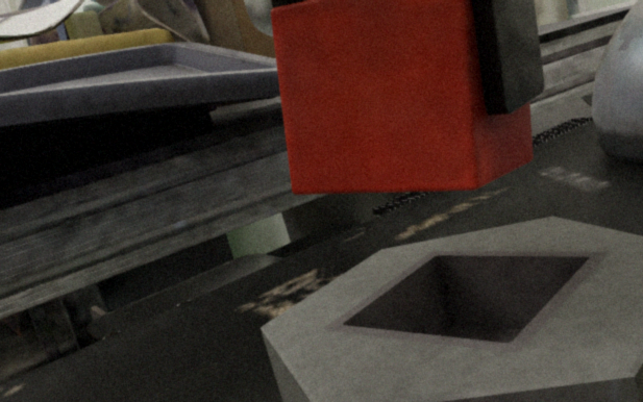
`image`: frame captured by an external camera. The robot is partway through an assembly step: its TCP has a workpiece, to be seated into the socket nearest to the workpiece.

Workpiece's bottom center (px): [417, 177]
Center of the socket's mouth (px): [465, 290]
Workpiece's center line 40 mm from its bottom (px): [403, 15]
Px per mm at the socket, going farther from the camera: 1.4
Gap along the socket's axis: 33.1 mm
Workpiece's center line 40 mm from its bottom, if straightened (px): [379, 19]
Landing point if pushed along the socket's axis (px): [446, 297]
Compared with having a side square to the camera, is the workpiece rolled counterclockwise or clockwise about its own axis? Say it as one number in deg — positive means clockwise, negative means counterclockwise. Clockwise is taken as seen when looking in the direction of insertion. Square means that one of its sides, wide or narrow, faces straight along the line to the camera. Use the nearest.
24.3
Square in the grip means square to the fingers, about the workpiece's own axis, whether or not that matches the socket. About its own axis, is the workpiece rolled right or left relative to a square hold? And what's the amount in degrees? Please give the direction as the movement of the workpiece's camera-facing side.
Right, 9.2°
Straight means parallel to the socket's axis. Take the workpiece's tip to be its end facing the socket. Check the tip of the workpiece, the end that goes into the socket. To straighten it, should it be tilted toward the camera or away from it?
Away from it
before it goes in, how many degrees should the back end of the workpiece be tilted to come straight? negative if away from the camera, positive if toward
+4.5°
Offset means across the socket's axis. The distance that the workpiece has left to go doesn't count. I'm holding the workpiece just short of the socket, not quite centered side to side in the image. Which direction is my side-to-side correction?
Rightward.
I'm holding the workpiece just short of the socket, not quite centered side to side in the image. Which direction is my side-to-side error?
Leftward.
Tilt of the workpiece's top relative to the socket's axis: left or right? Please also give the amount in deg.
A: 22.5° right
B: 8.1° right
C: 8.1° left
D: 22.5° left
B
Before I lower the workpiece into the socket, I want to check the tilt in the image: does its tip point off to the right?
No
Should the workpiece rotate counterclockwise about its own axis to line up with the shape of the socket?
No
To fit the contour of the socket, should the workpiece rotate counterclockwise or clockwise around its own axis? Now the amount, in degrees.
Clockwise, 10.6°
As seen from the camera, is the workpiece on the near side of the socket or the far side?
near
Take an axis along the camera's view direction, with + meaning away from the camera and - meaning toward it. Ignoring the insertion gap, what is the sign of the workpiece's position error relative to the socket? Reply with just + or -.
-
